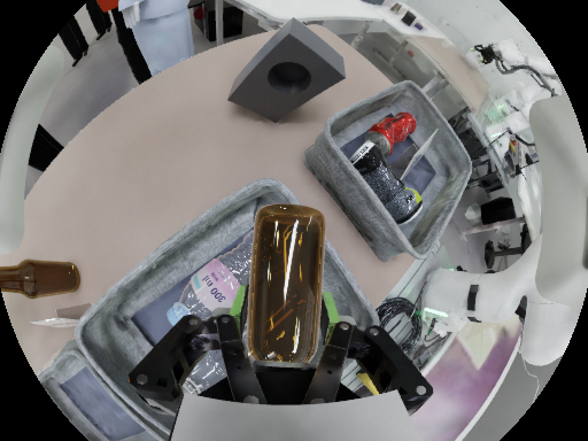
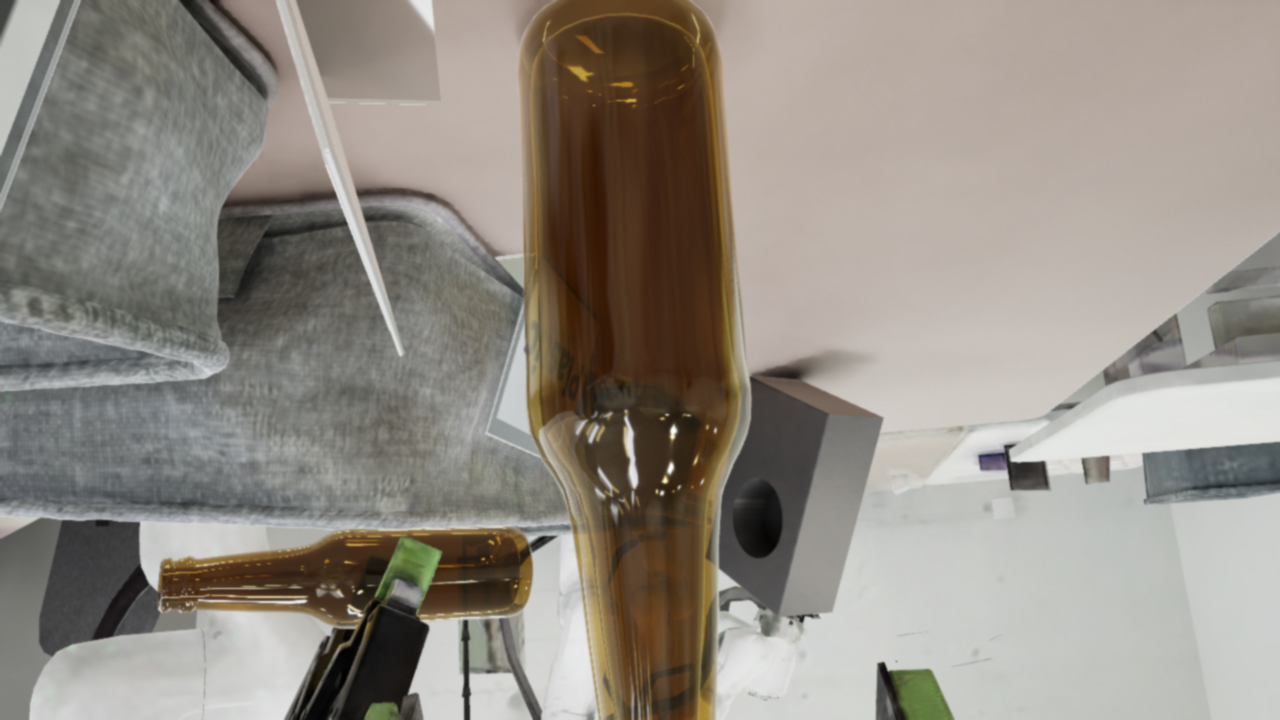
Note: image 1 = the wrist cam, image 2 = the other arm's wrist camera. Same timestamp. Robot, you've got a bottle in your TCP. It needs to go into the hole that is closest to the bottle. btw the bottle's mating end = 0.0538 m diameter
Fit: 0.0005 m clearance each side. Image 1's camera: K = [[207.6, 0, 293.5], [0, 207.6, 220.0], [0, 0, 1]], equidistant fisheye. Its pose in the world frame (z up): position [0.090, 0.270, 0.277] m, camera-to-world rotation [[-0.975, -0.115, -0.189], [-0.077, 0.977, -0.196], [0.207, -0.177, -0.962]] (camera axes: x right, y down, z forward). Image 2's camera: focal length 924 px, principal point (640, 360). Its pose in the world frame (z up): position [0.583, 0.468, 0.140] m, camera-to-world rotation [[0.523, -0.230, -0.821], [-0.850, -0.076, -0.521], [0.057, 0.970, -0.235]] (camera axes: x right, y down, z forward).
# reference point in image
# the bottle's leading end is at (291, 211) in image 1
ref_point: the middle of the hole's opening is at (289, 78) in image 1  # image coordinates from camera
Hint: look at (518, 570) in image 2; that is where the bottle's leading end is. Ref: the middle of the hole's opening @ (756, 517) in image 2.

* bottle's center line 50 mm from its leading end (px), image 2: (437, 573)
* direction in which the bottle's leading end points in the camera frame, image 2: [0.86, 0.08, 0.51]
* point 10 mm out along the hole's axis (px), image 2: (745, 518)
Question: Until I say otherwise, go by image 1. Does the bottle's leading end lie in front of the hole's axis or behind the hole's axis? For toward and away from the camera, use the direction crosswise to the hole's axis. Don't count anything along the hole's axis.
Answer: in front
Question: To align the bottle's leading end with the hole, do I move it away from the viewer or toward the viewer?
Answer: away
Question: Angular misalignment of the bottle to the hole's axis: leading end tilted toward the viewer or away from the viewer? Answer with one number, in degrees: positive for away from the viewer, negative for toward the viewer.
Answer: 0
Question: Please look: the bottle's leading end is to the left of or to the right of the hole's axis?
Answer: right
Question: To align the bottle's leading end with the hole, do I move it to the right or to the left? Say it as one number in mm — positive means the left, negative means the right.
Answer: 15.2
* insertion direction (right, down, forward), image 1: [0.08, -0.98, 0.20]
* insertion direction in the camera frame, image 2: [0.85, 0.08, 0.52]
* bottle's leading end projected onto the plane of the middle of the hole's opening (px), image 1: (303, 64)
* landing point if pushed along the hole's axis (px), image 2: (749, 559)
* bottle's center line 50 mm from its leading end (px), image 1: (286, 278)
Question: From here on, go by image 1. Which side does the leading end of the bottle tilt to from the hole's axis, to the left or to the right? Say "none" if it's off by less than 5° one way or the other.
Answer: none
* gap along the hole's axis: 174.9 mm
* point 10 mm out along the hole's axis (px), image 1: (288, 83)
